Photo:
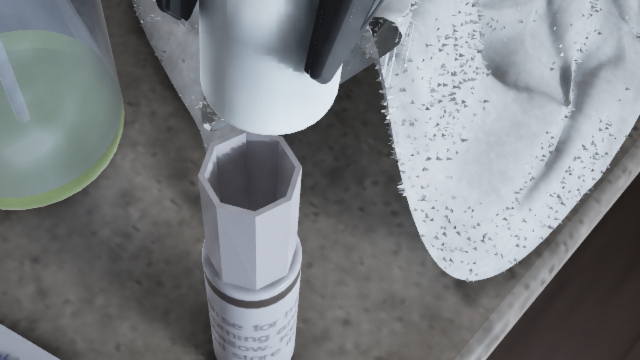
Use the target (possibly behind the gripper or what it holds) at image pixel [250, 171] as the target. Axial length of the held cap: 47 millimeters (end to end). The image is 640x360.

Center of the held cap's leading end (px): (269, 84)
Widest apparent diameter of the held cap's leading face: 135 px
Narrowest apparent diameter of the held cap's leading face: 104 px
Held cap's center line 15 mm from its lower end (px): (272, 38)
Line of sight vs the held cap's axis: 39°
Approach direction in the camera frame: [-0.05, 0.49, 0.87]
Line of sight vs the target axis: 30°
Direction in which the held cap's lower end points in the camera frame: [-0.09, 0.55, 0.83]
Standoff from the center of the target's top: 26 mm
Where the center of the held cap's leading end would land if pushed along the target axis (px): (268, 147)
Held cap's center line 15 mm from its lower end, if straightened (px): (269, 42)

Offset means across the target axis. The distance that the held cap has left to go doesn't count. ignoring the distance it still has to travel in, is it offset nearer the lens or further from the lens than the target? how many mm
further from the lens, 7 mm

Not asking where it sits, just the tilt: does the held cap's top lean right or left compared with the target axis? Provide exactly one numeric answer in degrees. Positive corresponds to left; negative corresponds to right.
-2

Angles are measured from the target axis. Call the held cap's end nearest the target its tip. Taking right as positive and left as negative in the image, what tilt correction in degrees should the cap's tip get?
2°

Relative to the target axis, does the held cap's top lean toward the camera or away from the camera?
Away

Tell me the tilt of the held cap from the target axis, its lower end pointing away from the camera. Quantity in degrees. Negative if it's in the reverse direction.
-4
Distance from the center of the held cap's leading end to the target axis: 8 mm
